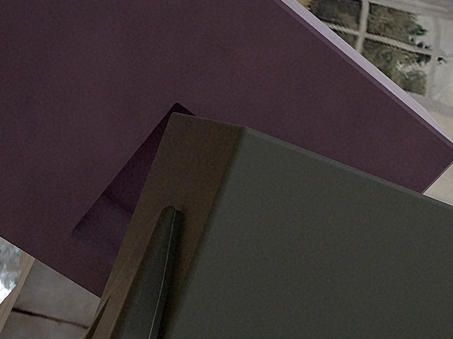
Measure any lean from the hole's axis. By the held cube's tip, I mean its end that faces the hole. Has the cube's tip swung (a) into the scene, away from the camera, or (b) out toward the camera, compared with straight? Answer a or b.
a
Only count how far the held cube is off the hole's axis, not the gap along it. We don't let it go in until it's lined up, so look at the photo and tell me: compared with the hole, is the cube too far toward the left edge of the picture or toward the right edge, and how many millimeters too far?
Toward the right edge, 11 mm
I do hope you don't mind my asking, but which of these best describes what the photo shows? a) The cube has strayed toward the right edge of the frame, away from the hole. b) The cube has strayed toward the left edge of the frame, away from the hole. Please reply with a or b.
a
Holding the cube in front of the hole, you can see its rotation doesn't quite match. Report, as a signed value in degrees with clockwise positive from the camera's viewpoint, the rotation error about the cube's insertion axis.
-14.8 degrees
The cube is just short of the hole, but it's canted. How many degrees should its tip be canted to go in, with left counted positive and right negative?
-17.3°
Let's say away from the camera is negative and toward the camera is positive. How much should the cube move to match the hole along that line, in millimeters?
-11 mm
